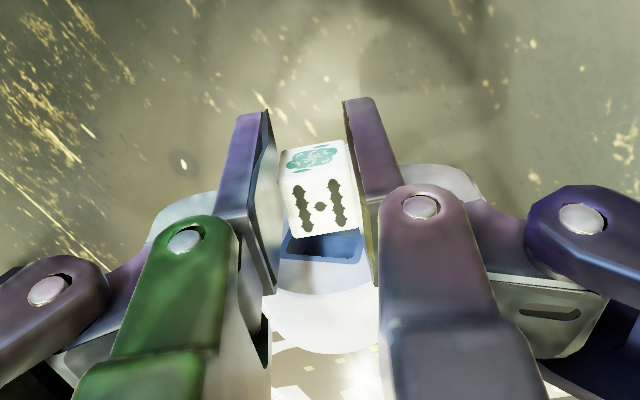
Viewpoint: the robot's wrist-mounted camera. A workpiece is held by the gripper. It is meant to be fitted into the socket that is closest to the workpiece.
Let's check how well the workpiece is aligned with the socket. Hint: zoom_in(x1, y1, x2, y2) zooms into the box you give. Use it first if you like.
zoom_in(230, 130, 400, 300)
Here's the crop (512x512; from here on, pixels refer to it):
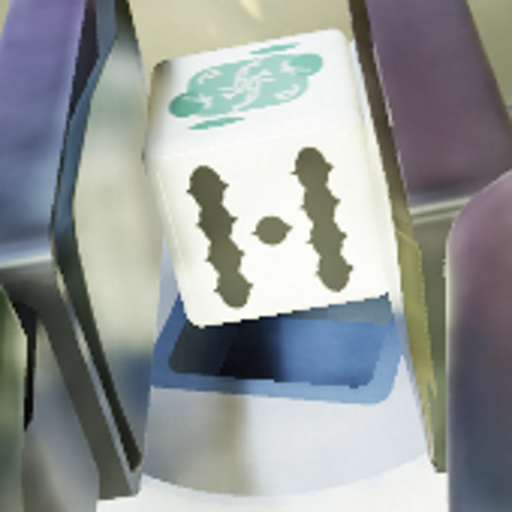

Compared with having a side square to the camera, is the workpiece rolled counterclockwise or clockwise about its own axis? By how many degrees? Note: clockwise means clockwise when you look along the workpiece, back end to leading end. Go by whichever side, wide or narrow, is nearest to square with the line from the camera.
4° clockwise

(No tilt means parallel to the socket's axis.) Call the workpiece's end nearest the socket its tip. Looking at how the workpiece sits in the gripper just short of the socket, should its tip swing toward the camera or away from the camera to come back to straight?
Its tip should swing 5° away from the camera.

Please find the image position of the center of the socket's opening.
(291, 306)

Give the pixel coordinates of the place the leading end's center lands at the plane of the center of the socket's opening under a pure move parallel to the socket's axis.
(297, 307)

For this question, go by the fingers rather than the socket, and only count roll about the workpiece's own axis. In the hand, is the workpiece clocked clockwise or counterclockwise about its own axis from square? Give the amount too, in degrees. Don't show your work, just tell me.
1° counterclockwise

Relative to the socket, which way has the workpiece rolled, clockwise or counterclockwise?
Counterclockwise

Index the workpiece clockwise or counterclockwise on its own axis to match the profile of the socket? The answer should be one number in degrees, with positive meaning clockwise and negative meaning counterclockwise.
+18

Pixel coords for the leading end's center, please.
(288, 258)

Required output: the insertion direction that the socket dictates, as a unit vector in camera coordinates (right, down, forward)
[0.16, 0.79, 0.60]

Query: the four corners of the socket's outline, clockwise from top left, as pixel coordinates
(224, 236), (411, 245), (369, 389), (162, 371)

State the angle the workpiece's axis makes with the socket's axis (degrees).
5
